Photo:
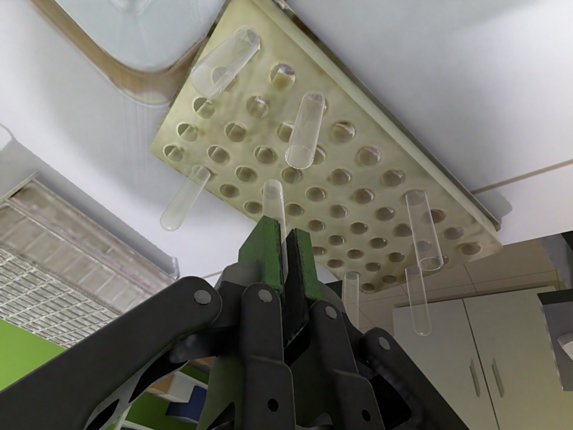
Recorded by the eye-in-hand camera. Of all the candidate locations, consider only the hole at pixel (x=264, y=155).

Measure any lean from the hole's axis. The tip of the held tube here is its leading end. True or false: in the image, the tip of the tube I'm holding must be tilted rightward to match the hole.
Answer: True
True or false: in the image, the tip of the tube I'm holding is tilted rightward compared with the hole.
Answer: False
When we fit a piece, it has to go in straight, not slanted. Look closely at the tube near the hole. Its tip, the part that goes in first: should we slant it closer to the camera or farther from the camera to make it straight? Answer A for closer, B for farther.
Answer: A
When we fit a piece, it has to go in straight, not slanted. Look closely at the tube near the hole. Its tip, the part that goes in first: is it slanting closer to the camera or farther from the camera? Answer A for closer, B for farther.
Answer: B
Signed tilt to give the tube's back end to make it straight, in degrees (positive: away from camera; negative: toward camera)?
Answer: +12°
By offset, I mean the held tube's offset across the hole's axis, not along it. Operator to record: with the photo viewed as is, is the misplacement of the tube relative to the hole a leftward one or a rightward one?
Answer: Rightward
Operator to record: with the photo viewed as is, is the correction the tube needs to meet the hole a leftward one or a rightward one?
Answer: Leftward
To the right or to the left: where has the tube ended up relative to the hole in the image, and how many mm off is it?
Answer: To the right, 11.1 mm
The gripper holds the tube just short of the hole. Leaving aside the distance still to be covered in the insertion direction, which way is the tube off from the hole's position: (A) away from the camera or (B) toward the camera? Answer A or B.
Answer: A
